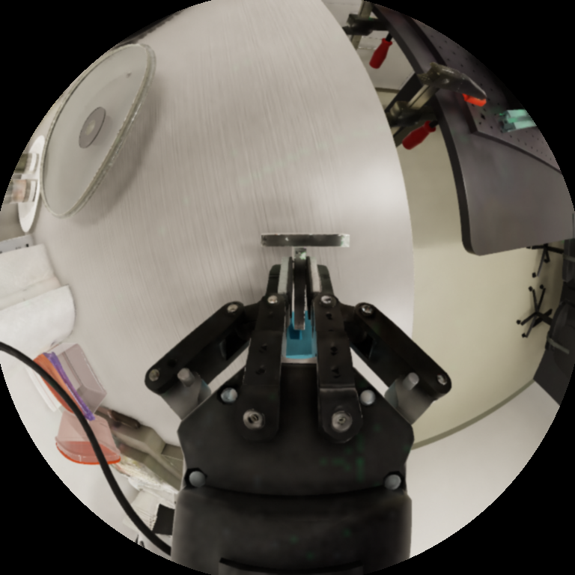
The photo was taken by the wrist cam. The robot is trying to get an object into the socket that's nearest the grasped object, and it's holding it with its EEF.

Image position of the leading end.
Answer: (298, 325)
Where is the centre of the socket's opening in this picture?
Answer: (295, 331)
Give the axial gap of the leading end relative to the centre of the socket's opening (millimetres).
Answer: 7.5 mm
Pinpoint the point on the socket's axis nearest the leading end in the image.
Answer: (295, 325)
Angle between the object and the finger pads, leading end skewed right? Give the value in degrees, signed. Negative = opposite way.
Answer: 0
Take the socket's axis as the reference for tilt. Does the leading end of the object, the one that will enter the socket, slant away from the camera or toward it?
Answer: toward
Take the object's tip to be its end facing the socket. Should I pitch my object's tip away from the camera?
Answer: Yes.
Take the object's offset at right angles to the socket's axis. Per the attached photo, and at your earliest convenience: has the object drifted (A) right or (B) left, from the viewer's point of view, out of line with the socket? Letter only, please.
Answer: A
